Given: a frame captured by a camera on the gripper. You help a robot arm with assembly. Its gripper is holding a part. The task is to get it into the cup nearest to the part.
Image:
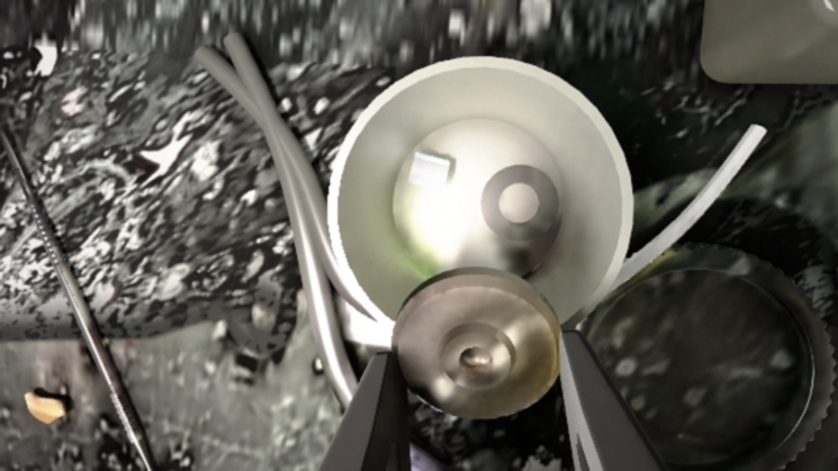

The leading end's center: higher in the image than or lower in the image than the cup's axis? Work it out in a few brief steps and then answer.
Leading end at x=475, y=338, cup at x=474, y=212
Gap along the axis ≈ 7.0 mm
Pushed straight in, it lands at x=476, y=328
Its miss has a component of 116.2 px down in the image
Scale that way ≈ 4.95 px/mm
Offset = 116.2 / 4.95 = 23.5 mm
So: lower
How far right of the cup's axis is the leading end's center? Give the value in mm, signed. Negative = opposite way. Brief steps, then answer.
Leading end at x=475, y=338, cup at x=474, y=212
Gap along the axis ≈ 7.0 mm
Pushed straight in, it lands at x=476, y=328
Its miss has a component of 2.5 px right
Scale that way ≈ 5.04 px/mm
Offset = 2.5 / 5.04 = 0.5 mm
So: 0.5
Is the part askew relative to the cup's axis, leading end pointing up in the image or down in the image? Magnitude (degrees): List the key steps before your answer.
Leading end at x=475, y=338
10 mm back along its center line: x=476, y=372
If it were straight, that would be at x=475, y=356
The difference has a component of 16.7 px down in the image
At about 5.78 px/mm, that's 16.7 / 5.78 = 2.9 mm
Its tail end leans asin(2.9 / 10) = 17° that way, so its leading end points up in the image
So: up, 17°
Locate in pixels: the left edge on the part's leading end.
x=394, y=336
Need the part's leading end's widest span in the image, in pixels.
166 px
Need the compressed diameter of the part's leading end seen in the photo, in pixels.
140 px
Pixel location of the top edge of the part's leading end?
x=476, y=264
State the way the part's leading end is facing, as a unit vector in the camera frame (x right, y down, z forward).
[0.10, -0.37, 0.92]
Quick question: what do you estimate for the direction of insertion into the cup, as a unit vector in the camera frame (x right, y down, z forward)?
[0.12, -0.09, 0.99]
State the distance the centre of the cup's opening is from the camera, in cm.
9.8 cm
